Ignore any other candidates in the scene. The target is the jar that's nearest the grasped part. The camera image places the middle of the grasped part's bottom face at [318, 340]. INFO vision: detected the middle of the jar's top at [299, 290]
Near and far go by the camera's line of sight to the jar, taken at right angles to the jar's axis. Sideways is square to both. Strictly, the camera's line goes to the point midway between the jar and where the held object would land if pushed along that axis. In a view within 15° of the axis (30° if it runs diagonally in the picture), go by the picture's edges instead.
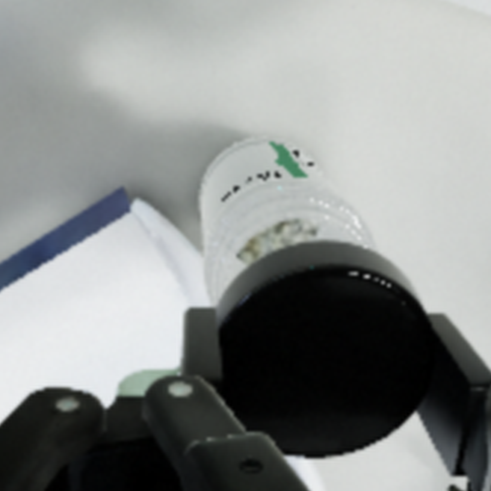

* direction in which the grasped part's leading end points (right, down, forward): [0.02, -0.49, 0.87]
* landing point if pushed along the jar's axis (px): [305, 306]
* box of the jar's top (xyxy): [214, 207, 382, 367]

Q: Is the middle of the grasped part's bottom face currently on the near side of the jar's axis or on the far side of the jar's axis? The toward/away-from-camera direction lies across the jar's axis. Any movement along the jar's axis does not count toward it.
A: far side

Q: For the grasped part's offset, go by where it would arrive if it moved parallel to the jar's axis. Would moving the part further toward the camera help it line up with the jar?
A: Yes
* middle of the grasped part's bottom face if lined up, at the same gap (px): [312, 323]

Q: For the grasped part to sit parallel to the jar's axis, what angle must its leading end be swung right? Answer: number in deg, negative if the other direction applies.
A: -4.4

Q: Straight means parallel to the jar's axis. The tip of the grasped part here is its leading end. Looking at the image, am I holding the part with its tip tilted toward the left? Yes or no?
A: No
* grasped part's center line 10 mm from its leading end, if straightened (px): [325, 359]
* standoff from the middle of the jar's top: 21 mm
